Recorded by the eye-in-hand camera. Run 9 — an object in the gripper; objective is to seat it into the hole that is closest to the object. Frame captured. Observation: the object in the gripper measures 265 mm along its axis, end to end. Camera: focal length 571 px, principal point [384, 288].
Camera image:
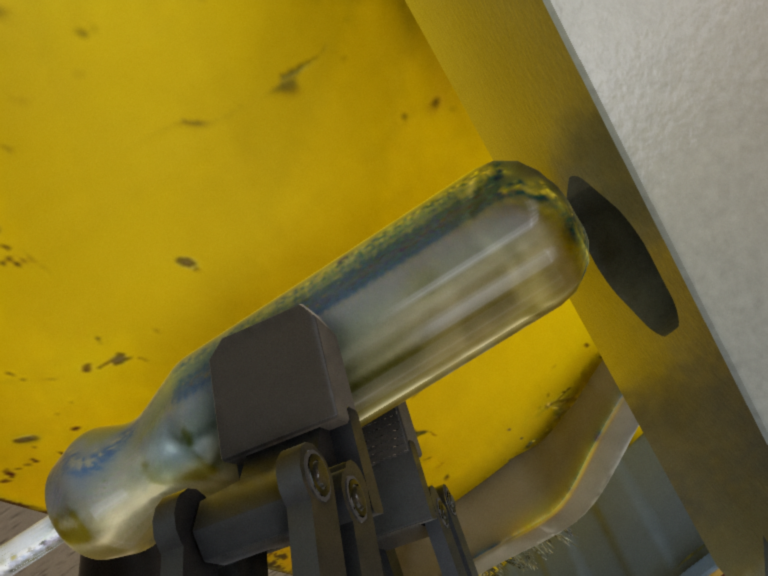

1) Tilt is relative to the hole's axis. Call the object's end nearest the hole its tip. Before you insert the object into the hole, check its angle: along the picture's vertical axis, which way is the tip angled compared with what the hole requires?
Up
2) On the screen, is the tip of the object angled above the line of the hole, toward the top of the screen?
Yes
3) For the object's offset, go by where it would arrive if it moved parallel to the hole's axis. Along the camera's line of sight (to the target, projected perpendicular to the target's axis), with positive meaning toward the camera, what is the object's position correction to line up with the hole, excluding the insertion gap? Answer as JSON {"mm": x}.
{"mm": 6.6}
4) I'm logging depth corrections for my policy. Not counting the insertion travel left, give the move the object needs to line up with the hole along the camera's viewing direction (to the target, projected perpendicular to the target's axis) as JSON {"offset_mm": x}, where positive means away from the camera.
{"offset_mm": -6.6}
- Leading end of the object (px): [563, 209]
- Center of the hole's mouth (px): [616, 257]
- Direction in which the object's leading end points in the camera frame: [0.84, -0.54, -0.09]
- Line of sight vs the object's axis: 76.5 degrees
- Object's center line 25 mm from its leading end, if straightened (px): [437, 283]
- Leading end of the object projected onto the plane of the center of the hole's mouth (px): [571, 204]
